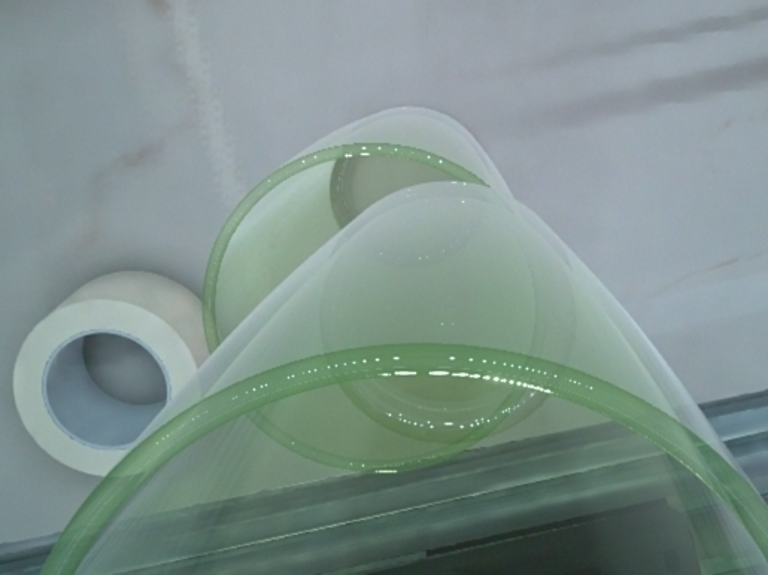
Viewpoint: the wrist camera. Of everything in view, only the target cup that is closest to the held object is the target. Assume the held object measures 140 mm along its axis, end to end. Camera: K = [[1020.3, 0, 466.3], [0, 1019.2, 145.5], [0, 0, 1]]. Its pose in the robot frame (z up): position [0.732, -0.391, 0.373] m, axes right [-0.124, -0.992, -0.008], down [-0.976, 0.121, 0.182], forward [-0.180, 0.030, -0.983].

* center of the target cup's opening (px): (374, 314)
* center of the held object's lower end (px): (448, 305)
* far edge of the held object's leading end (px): (426, 424)
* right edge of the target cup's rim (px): (534, 342)
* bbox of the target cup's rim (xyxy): [213, 155, 537, 464]
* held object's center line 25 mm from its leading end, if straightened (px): (445, 345)
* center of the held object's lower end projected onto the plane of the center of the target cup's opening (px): (449, 299)
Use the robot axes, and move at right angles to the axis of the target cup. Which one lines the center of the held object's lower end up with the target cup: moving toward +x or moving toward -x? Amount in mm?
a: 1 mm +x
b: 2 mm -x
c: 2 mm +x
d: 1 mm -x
b
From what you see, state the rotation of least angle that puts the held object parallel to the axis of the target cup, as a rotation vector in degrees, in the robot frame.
[-1, -1, 0]
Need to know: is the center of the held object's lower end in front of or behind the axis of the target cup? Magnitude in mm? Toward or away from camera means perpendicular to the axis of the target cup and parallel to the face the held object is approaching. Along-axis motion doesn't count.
7 mm in front
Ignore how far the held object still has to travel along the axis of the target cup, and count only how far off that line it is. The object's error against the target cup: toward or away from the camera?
Toward
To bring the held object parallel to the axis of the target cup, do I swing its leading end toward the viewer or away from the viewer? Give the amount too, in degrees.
1° toward
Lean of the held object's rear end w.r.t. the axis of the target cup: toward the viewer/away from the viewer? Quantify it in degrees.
1° toward
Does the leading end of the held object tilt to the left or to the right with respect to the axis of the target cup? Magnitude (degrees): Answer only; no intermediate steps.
0°
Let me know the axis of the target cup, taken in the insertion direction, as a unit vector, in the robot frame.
[0.00, 0.00, -1.00]
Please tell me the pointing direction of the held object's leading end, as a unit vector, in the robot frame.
[-0.02, 0.01, -1.00]
